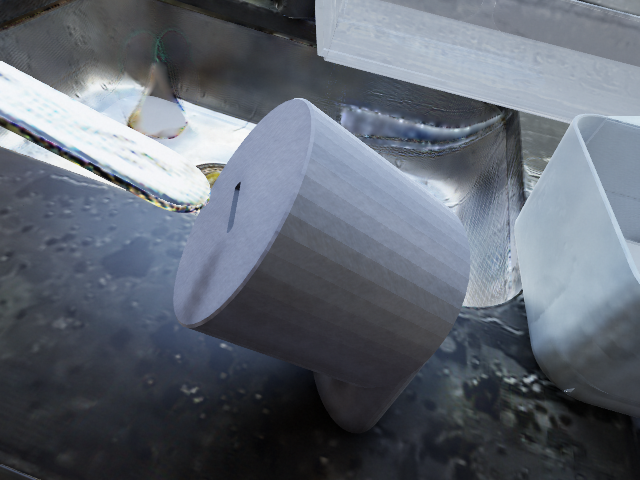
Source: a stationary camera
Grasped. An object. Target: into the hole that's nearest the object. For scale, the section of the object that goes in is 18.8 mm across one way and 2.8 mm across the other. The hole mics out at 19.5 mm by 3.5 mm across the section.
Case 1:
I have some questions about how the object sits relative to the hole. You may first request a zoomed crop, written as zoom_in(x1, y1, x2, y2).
zoom_in(0, 0, 370, 370)
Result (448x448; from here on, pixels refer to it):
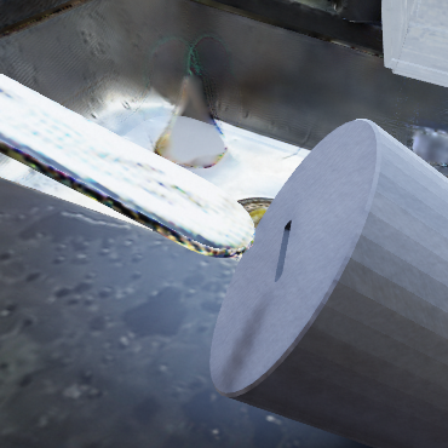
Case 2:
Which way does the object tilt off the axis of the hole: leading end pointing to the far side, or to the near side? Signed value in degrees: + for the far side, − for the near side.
-5
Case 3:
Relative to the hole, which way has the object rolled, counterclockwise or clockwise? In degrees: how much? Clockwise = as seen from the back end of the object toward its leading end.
1 degree clockwise
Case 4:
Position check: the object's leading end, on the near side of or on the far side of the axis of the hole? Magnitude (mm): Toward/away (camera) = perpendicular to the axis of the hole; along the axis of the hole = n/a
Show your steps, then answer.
Leading end at (253, 242), hole at (283, 249)
Gap along the axis ≈ 7.8 mm
Pushed straight in, it lands at (285, 259)
Its miss has a component of 6.1 px to the near side
Scale that way ≈ 1.32 px/mm
Offset = 6.1 / 1.32 = 4.6 mm
Final answer: 4.6 mm to the near side
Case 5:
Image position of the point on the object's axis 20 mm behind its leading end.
(161, 194)
